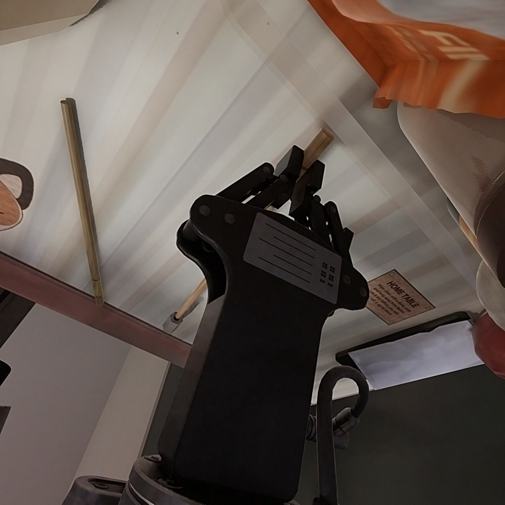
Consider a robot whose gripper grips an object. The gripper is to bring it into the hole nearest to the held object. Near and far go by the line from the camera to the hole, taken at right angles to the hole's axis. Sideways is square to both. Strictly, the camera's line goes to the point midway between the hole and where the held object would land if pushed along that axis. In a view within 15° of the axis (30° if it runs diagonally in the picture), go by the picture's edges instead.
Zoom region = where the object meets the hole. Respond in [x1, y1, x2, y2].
[120, 260, 220, 360]
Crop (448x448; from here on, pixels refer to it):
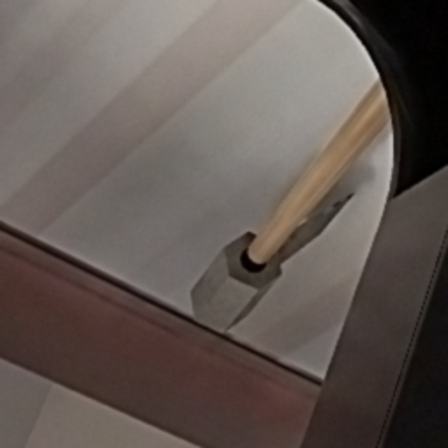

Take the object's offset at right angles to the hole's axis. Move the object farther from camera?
No
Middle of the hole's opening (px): (253, 260)
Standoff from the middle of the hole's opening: 1.4 mm

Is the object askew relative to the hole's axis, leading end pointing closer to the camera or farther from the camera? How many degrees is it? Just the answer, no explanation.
4° farther

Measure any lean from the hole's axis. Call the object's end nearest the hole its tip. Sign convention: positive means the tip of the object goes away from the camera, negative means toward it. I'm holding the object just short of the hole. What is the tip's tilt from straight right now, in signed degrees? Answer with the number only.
4
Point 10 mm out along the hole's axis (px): (268, 241)
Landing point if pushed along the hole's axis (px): (256, 255)
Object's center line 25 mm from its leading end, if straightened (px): (297, 204)
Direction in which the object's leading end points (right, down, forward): [-0.49, 0.54, 0.68]
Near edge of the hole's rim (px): (245, 269)
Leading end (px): (258, 252)
